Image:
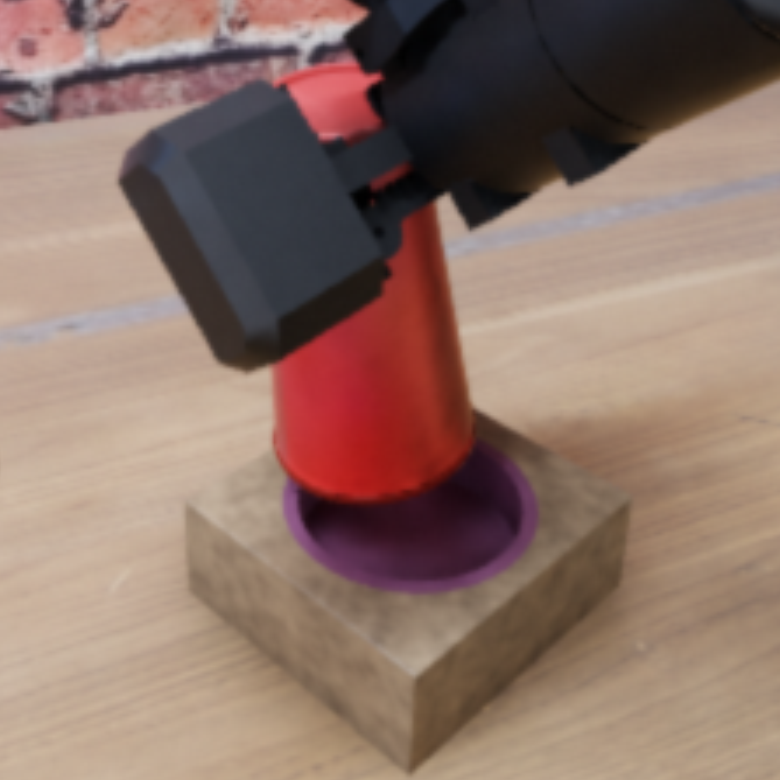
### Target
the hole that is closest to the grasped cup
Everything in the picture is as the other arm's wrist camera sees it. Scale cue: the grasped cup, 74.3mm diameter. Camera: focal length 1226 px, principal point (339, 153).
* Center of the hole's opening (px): (409, 499)
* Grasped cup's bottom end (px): (374, 430)
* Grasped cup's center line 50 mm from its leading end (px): (361, 321)
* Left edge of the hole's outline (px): (298, 493)
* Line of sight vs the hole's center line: 50°
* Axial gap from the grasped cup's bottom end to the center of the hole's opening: 15 mm
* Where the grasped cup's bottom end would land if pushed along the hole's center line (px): (373, 463)
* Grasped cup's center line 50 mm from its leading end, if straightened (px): (378, 313)
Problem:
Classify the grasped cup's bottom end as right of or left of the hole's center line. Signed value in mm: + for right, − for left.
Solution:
-14
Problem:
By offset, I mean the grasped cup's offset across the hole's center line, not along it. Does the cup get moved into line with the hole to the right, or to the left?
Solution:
right
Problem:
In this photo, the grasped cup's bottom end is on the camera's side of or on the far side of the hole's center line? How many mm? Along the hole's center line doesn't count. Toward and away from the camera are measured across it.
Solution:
Far side, 19 mm
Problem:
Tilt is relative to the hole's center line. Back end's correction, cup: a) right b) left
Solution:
a
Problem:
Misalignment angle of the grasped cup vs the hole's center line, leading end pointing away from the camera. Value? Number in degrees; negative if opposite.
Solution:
6
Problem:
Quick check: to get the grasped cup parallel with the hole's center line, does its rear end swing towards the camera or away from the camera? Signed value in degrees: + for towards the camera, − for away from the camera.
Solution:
-6
